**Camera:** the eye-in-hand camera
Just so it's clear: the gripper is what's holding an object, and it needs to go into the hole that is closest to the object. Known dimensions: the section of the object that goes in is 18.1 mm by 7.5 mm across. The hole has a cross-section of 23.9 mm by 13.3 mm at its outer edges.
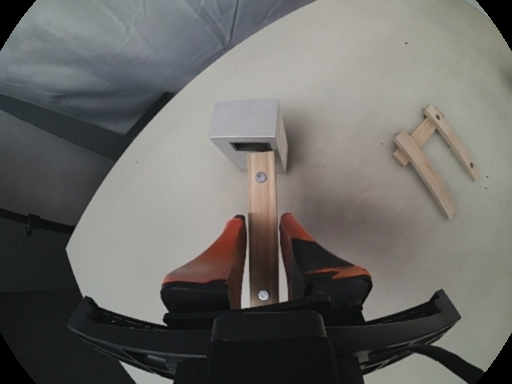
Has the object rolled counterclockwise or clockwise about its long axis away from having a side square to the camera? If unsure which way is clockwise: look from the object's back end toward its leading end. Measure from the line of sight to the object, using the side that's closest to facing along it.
Counterclockwise
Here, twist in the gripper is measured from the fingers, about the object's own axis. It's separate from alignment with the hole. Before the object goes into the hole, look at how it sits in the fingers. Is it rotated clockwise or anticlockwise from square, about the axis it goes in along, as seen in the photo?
It's rotated anticlockwise from square.
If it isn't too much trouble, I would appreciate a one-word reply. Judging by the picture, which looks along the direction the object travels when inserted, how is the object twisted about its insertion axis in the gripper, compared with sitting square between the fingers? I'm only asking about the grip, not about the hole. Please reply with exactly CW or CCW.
CCW
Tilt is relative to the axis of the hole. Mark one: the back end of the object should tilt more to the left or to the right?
left
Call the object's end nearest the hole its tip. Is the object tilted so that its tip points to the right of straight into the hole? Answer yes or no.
no
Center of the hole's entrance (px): (251, 147)
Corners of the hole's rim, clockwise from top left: (232, 143), (266, 143), (269, 151), (238, 150)
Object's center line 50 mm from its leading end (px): (263, 228)
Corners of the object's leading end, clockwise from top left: (247, 153), (273, 150), (275, 154), (249, 157)
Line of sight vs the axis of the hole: 67°
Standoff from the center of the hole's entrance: 6.2 mm
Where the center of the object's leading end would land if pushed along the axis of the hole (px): (262, 145)
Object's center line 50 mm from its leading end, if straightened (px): (252, 227)
